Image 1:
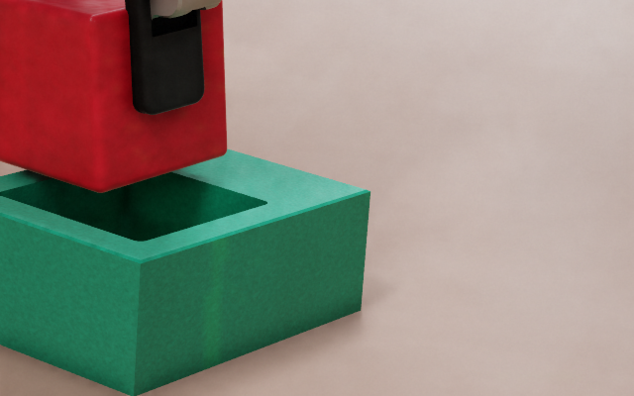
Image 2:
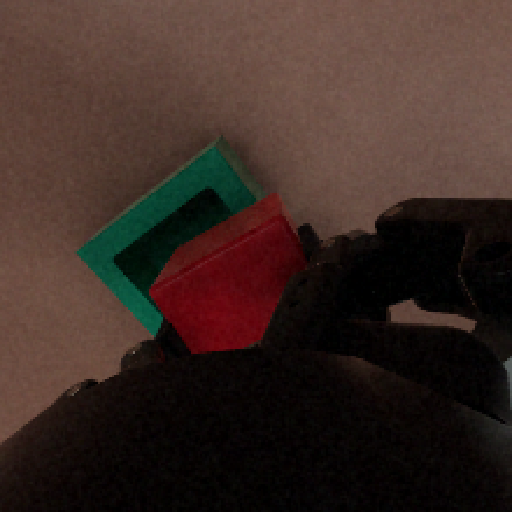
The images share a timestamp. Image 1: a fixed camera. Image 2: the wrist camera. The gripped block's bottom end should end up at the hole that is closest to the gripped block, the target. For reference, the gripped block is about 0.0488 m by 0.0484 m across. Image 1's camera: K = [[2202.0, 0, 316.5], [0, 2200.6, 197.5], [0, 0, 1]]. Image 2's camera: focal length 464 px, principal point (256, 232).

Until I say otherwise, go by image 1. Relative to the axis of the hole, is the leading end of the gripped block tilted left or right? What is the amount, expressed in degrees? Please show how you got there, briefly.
Leading end at (109, 158)
30 mm back along its center line: (104, 56)
If it were straight, that would be at (114, 55)
The difference has a component of 9.8 px left
At about 3.59 px/mm, that's 9.8 / 3.59 = 2.7 mm
Its tail end leans asin(2.7 / 30) = 5° that way, so its leading end points right
Answer: Right, 5°

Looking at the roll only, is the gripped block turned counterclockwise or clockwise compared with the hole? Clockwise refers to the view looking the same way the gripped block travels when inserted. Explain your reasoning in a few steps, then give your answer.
Across its leading end, its midline runs from (43, 177) to (173, 139)
Matched to the hole, that would run from (50, 179) to (166, 138)
So it's rolled about 6° clockwise
Answer: Clockwise

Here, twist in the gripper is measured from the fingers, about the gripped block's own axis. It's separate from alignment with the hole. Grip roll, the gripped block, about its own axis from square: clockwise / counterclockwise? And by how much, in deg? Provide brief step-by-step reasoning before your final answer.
Across its leading end, its midline runs from (43, 177) to (173, 139)
Square in the fingers, that would run from (43, 177) to (173, 140)
So it's rolled about 0°
Answer: 0°

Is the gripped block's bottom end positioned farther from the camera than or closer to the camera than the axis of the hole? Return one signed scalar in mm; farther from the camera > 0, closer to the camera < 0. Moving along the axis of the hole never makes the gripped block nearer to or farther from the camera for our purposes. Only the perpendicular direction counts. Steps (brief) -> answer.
Image 1: leading end at (109, 158), hole at (133, 198)
Image 2: leading end at (254, 269), hole at (199, 270)
Let g be the gap along the axis, d the offset away from image 1's camera, and s the offset to the right in image 1
s ≈ -7.2 mm
In image 1 it looks 10.9 mm out along the axis: 0.95 g + 0.3 d = 10.9
In image 2 it looks 21.4 mm across the axis (right is positive): 0.99 d + 0.12 s = 21.4
Solving: g = 4.4 mm, d = 22.5 mm
Answer: 22.5

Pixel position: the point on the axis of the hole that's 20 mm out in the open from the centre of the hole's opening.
(137, 128)

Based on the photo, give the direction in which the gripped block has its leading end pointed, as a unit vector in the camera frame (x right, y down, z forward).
[0.02, 0.95, 0.32]

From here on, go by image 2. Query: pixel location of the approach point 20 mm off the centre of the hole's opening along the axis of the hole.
(193, 291)

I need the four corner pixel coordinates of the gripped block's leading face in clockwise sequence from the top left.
(174, 249), (276, 190), (332, 288), (234, 342)

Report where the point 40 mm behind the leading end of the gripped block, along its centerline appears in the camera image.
(253, 306)

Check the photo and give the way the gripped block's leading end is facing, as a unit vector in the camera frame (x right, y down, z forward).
[0.01, -0.23, 0.97]

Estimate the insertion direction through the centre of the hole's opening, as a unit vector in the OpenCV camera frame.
[0.01, -0.32, 0.95]

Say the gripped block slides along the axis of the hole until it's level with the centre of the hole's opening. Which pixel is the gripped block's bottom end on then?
(254, 265)

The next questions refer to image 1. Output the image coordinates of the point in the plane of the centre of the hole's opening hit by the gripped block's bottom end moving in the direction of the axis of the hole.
(109, 173)
